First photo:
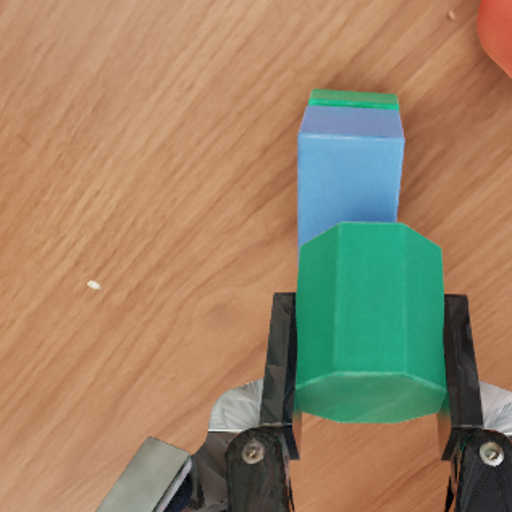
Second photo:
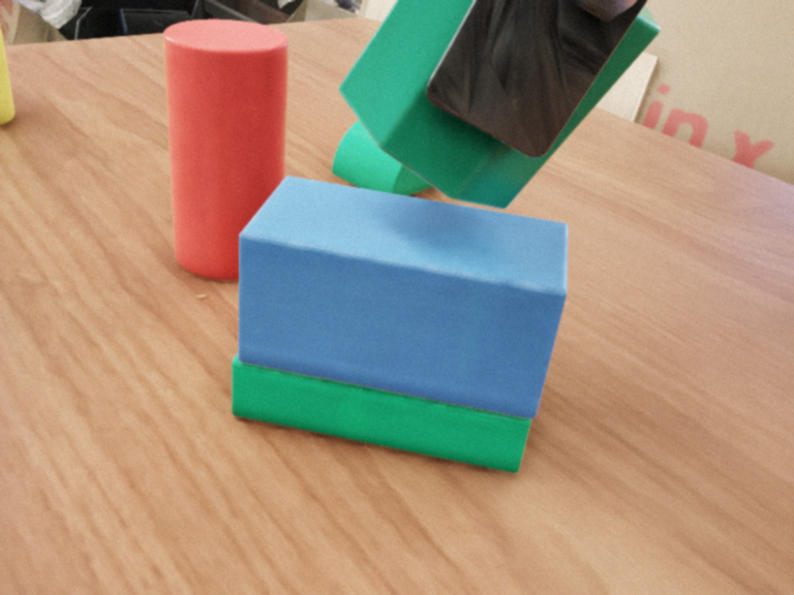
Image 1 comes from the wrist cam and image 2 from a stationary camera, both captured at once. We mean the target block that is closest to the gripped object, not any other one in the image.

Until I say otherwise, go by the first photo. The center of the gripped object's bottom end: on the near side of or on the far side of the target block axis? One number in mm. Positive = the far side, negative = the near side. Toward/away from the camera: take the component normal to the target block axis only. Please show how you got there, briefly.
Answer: The first photo: leading end at (370, 261), target block at (346, 235)
The second photo: leading end at (427, 138), target block at (412, 226)
Let g be the gap along the axis, d the offset away from the first photo's camera, and s the offset to the right in the first photo
s ≈ 6.9 mm
In the first photo it looks 6.7 mm out along the axis: 0.44 g + 0.9 d - 0.04 s = 6.7
In the second photo it looks 16.9 mm out along the axis: 0.9 g - 0.04 d + 0.44 s = 16.9
Solving: g = 15.4 mm, d = 0.2 mm
So: 0.2

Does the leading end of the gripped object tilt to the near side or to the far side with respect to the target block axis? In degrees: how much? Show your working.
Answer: If it were straight, the gripped object would be seen about 29° from end-on
It's seen about 58° from end-on
Its tail end leans 58 - 29 = 29° to the far side, so its leading end points to the near side
So: 29° to the near side
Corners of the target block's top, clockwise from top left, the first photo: (296, 131), (405, 138), (387, 319), (297, 315)
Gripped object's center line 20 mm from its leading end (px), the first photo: (370, 326)
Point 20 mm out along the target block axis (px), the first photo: (344, 268)
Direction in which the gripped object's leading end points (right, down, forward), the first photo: [0.00, -0.89, 0.46]
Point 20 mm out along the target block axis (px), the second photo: (424, 126)
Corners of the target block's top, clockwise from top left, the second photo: (285, 173), (570, 221), (568, 292), (235, 233)
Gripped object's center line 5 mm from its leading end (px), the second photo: (442, 117)
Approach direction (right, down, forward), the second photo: [-0.10, 0.85, 0.52]
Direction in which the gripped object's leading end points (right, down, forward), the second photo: [-0.56, 0.67, 0.49]
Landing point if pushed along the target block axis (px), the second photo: (418, 212)
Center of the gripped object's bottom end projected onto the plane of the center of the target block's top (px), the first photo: (369, 236)

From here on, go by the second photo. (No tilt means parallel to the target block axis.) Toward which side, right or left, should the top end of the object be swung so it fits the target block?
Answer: left

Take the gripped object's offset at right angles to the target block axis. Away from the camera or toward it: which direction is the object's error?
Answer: Away from the camera.

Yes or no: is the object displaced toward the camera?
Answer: No

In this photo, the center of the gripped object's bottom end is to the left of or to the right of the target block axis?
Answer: Right

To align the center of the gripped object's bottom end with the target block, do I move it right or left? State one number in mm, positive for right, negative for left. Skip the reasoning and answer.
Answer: -0.8
